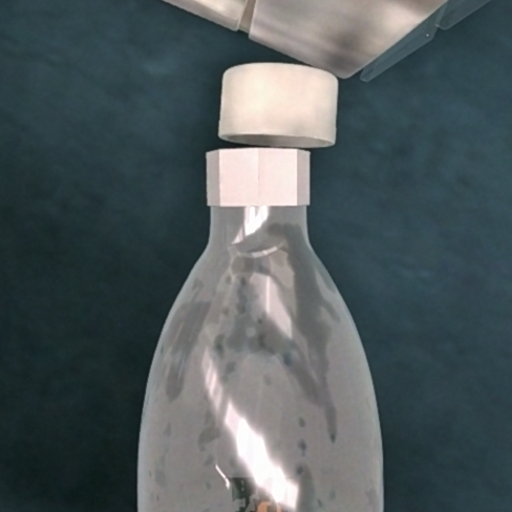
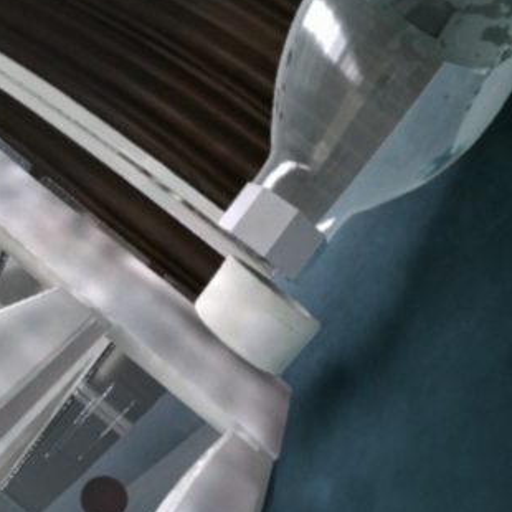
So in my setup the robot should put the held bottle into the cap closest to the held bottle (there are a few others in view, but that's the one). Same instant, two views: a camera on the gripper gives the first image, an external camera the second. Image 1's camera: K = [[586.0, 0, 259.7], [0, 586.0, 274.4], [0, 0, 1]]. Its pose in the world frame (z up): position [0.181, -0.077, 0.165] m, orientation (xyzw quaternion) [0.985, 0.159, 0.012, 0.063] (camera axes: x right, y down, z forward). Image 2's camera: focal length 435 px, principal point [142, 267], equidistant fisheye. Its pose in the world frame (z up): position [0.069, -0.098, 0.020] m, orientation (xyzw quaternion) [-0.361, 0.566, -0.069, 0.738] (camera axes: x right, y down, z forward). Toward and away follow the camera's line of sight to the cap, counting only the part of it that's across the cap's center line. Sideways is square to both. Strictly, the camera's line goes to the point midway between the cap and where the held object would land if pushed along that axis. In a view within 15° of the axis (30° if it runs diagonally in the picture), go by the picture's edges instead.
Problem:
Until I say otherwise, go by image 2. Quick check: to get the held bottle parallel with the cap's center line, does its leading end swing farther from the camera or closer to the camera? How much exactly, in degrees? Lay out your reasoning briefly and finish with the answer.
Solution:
If it were straight, the held bottle would be seen about 88° from end-on
It's seen about 92° from end-on
Its tail end leans 92 - 88 = 4° farther from the camera, so its leading end points closer to the camera
Answer: 4 deg farther
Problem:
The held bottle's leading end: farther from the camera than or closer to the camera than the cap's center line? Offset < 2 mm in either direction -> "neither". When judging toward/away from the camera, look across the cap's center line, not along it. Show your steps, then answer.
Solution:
Image 2: leading end at [257, 255], cap at [276, 289]
Image 1: leading end at [258, 151], cap at [276, 140]
Let g be the gap along the axis, d the offset away from image 2's camera, and s the offset to the right in image 2
s ≈ -9.6 mm
In image 2 it looks 3.7 mm out along the axis: 1.0 g + 0.07 d = 3.7
In image 1 it looks -4.6 mm across the axis (right is positive): 0.99 d - 0.16 s = -4.6
Solving: g = 4.1 mm, d = -6.2 mm
Answer: closer
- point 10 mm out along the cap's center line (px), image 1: [274, 177]
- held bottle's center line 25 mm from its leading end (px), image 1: [258, 247]
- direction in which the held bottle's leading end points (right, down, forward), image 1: [-0.01, -0.99, -0.14]
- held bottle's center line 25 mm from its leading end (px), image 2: [314, 180]
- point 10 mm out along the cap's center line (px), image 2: [299, 260]
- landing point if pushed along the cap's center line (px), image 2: [247, 268]
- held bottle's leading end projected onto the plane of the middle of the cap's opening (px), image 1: [259, 135]
